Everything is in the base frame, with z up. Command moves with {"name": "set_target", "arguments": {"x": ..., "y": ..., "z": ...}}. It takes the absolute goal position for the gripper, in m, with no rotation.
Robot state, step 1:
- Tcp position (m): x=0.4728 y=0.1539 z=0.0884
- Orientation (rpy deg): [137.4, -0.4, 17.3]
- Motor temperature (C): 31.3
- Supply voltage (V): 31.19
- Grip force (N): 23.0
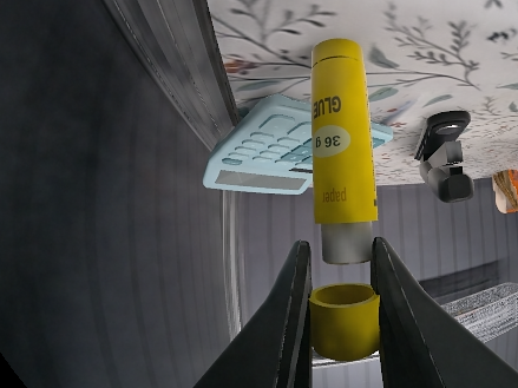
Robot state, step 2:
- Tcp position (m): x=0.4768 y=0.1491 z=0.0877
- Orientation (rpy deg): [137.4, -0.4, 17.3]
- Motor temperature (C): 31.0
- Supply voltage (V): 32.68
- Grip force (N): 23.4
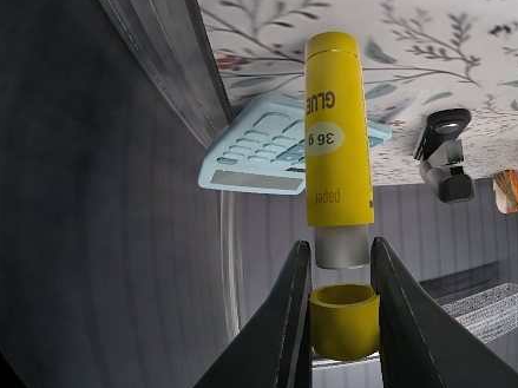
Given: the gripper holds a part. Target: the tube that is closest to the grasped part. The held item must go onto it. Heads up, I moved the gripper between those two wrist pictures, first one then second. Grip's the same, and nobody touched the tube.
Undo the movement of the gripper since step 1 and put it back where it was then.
{"name": "set_target", "arguments": {"x": 0.4728, "y": 0.1539, "z": 0.0884}}
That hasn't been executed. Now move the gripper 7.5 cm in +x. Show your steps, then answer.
Now at x=0.4768 y=0.1491 z=0.0877
Move by x=0.0750 y=0.0000 z=0.0000
x: 0.4768 + 0.0750 = 0.5518
y: 0.1491 + 0.0000 = 0.1491
z: 0.0877 + 0.0000 = 0.0877
Answer: {"name": "set_target", "arguments": {"x": 0.5518, "y": 0.1491, "z": 0.0877}}
